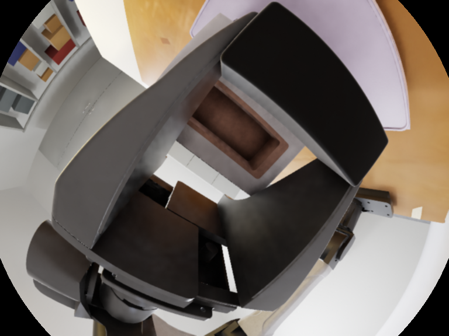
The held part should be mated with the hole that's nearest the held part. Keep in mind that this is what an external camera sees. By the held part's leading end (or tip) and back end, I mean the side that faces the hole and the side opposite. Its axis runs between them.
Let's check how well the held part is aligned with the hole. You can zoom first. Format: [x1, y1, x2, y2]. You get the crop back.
[150, 0, 410, 260]
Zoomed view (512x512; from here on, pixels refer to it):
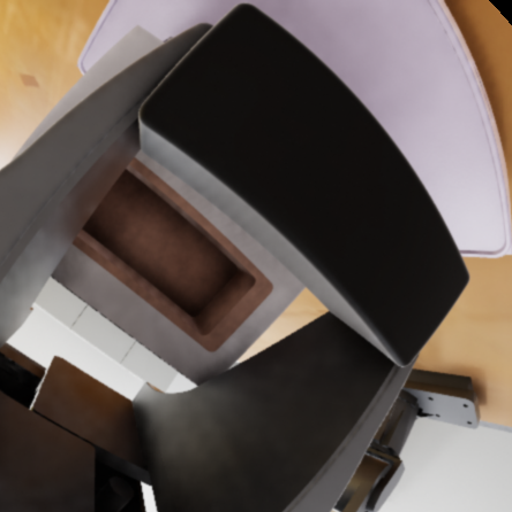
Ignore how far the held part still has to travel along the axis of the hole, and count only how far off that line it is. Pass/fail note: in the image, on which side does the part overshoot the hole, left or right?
Right
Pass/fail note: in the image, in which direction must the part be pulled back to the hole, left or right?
Left
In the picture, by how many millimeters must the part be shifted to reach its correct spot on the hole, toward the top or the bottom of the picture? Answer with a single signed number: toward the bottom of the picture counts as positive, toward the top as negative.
+14.2 mm
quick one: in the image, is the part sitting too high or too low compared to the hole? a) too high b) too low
a
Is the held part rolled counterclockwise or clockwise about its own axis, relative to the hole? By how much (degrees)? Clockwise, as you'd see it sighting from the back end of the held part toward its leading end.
Counterclockwise, 4.2 deg
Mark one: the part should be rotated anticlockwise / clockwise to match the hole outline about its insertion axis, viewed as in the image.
clockwise
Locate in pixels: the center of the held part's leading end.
(281, 195)
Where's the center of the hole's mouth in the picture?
(160, 247)
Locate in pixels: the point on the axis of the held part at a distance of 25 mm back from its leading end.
(363, 203)
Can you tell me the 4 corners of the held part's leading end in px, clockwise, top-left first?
(204, 68), (383, 244), (330, 313), (136, 149)
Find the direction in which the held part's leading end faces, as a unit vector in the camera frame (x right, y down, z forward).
[-0.01, -0.40, 0.92]
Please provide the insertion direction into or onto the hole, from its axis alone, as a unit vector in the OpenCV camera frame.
[-0.06, -0.38, 0.92]
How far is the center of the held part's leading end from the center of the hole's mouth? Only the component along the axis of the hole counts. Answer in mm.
Unclear when looking along the axis: about 22 to 33 mm. A look from the side would settle it.
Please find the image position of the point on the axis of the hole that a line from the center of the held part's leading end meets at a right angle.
(177, 268)
